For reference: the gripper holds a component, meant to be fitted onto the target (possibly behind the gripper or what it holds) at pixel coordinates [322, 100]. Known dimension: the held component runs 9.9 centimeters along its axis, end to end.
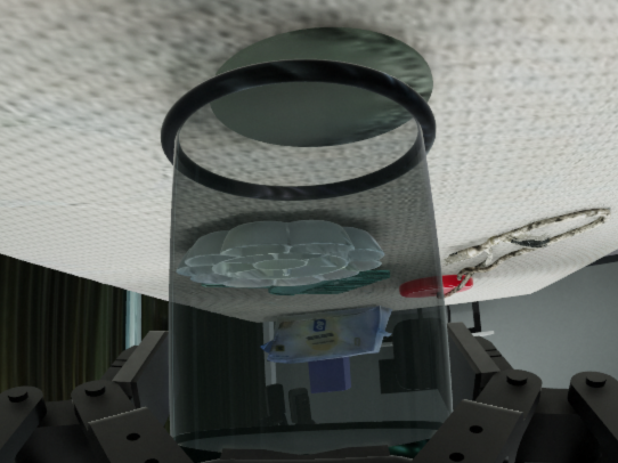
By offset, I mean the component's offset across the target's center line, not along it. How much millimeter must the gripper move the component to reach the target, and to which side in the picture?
9.3 mm to the right

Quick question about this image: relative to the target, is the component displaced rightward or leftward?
It's displaced leftward.

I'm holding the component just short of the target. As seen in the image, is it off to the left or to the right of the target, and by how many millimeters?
To the left, 9.3 mm

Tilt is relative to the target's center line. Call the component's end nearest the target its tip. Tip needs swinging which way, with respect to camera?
Toward the camera.

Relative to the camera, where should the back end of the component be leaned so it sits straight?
Away from the camera

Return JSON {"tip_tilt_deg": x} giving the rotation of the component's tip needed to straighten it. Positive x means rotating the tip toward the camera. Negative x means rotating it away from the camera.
{"tip_tilt_deg": 3}
